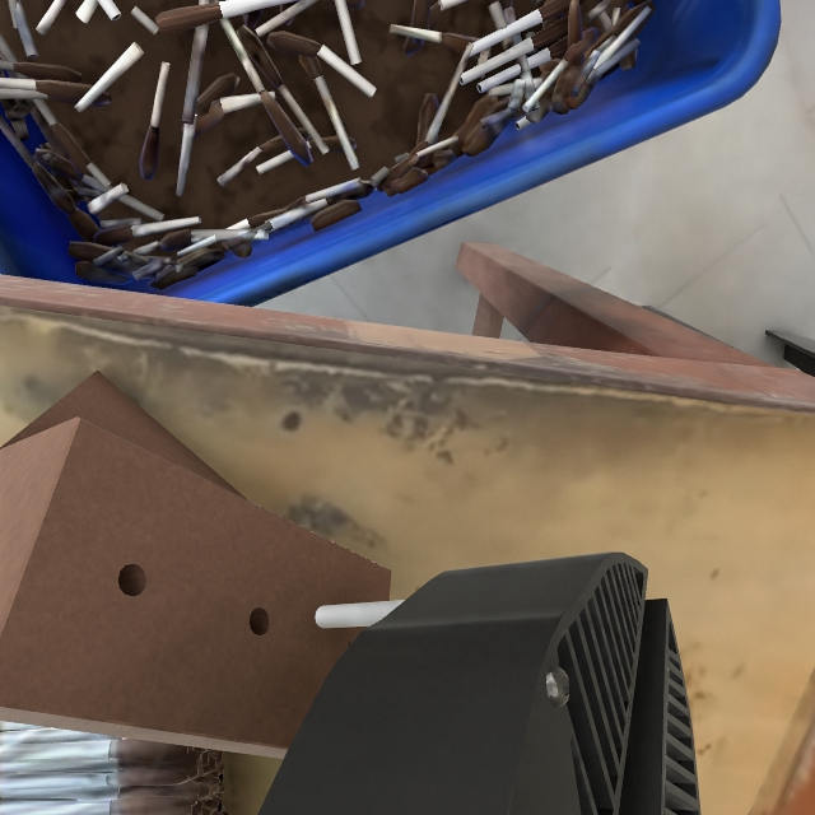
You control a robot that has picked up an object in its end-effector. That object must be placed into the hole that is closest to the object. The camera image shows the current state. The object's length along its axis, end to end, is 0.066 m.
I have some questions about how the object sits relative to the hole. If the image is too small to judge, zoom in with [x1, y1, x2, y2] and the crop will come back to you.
[170, 470, 400, 700]
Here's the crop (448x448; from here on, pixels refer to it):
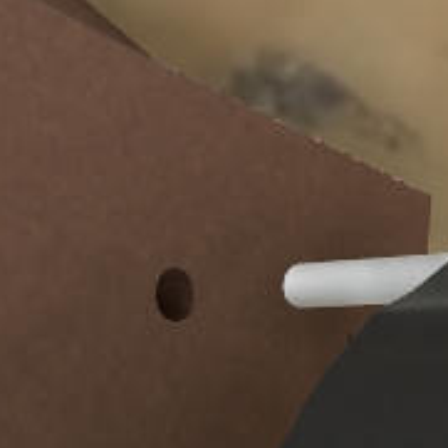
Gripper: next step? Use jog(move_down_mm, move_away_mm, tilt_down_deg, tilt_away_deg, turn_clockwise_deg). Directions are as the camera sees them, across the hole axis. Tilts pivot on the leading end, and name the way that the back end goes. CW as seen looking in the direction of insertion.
jog(-0.5, -2.8, -2, 2, 0)
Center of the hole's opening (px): (175,294)
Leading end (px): (297,285)
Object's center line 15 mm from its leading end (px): (400,279)
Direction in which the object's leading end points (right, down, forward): [-0.80, 0.22, 0.56]
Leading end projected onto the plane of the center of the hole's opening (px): (193,297)
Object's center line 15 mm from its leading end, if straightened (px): (403,274)
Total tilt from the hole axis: 3 degrees
